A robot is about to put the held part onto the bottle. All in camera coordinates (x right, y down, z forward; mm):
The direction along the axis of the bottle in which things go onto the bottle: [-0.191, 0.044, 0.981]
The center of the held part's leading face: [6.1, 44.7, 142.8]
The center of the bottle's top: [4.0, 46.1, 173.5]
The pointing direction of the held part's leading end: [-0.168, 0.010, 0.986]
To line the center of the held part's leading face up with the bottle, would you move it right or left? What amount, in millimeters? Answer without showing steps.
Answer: 3.7 mm right

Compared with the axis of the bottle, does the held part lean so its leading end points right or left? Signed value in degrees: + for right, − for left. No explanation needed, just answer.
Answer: 1.3

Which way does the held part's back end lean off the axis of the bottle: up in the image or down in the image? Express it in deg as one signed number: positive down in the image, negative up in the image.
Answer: 1.9
